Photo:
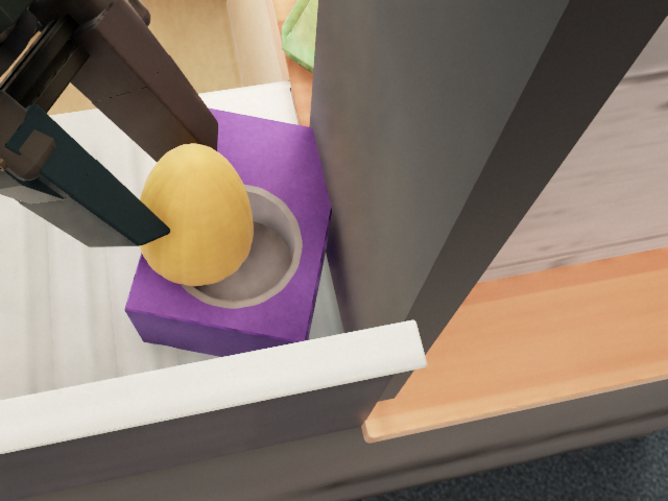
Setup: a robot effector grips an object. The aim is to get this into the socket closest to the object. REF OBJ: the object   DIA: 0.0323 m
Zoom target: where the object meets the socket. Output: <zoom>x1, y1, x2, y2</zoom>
<zoom>60, 80, 400, 420</zoom>
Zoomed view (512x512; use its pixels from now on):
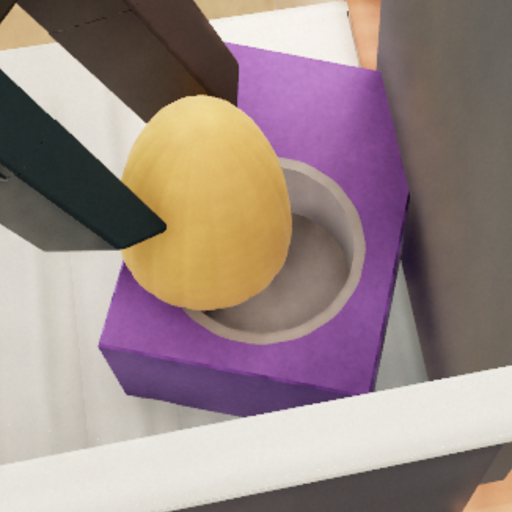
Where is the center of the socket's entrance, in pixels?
[263, 247]
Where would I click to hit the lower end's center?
[205, 231]
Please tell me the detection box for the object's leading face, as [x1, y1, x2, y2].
[118, 155, 291, 311]
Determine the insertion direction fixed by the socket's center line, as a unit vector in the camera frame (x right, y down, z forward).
[-0.07, 0.37, 0.93]
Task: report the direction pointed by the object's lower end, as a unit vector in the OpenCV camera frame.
[-0.14, 0.39, 0.91]
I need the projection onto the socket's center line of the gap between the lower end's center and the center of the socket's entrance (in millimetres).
4.8 mm
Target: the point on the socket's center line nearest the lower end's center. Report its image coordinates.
[262, 237]
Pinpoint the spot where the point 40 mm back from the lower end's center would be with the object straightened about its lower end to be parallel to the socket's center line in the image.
[181, 133]
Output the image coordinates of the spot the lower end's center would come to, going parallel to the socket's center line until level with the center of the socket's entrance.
[208, 241]
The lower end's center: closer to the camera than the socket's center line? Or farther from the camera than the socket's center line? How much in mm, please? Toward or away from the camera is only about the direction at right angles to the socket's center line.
Farther, 3.3 mm
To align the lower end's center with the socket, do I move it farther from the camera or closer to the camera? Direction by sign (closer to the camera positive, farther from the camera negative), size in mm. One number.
3.3
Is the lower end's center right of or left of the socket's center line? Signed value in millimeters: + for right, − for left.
-10.4
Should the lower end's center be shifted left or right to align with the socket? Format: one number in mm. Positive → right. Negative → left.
10.4
